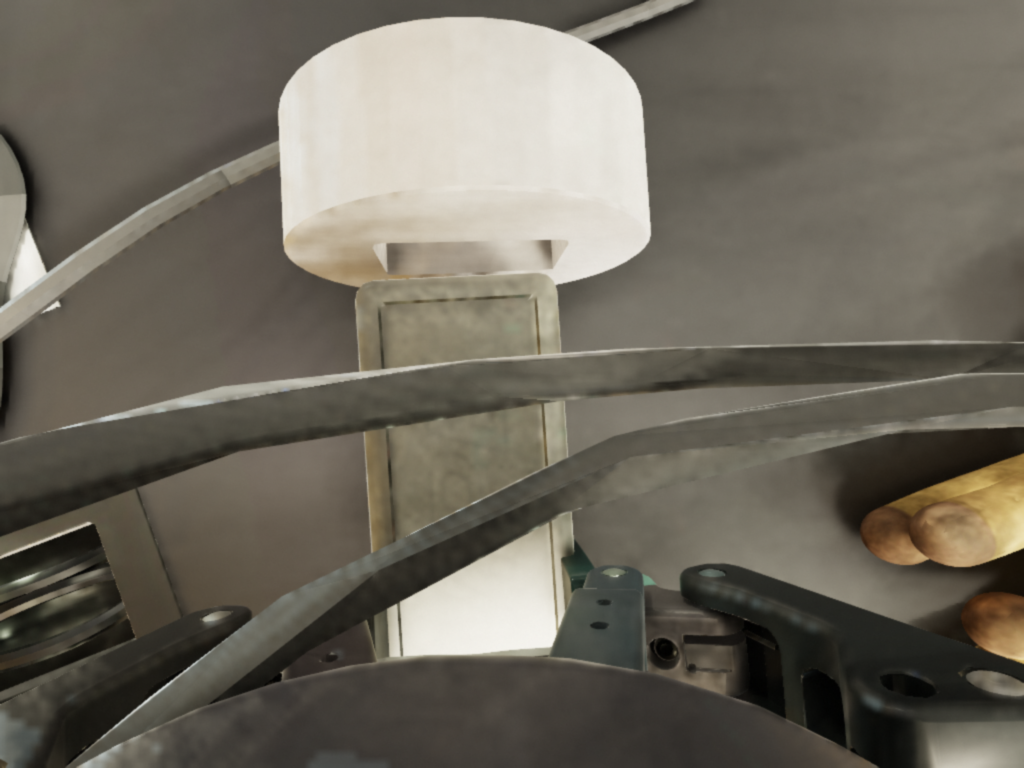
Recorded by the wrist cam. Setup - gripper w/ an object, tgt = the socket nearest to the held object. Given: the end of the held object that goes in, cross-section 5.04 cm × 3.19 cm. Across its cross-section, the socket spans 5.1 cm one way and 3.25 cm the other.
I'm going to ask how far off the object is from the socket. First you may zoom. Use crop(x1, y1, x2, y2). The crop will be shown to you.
crop(0, 148, 620, 768)
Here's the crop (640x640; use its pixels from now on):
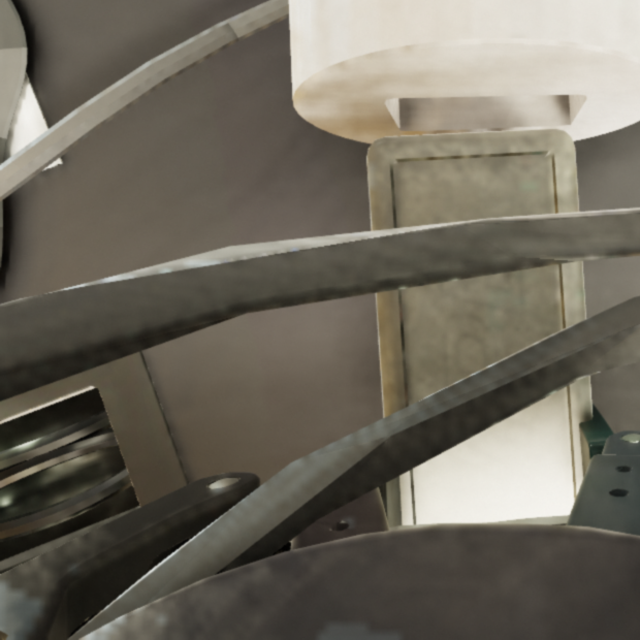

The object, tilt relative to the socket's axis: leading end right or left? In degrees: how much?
left, 1.1 degrees

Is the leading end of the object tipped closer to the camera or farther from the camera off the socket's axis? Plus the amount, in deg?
closer, 1.6 degrees

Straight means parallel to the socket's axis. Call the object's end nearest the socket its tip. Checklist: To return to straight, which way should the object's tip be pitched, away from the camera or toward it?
The tip should be pitched 1.6° away from the camera.

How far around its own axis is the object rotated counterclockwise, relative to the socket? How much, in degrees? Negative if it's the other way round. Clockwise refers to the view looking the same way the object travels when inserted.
-0.1

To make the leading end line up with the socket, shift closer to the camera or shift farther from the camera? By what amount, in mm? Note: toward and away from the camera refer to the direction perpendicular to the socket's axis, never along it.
farther, 5.1 mm
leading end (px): (472, 141)
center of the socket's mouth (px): (487, 113)
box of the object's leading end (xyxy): [369, 123, 570, 157]
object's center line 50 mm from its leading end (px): (485, 332)
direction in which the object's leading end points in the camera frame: [-0.07, -1.00, 0.01]
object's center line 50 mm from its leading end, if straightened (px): (482, 332)
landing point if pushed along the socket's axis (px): (470, 109)
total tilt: 1.9 degrees
